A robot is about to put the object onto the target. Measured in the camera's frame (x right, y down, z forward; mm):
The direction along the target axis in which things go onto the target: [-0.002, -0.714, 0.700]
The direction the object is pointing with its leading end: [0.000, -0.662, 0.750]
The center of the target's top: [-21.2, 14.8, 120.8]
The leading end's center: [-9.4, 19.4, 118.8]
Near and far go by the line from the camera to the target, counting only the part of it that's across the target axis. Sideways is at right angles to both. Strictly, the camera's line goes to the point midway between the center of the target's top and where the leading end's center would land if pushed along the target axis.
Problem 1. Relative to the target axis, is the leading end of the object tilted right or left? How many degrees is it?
Right, 1°

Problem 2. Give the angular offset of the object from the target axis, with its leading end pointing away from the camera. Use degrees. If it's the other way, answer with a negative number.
4

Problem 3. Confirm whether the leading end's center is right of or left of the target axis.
Right
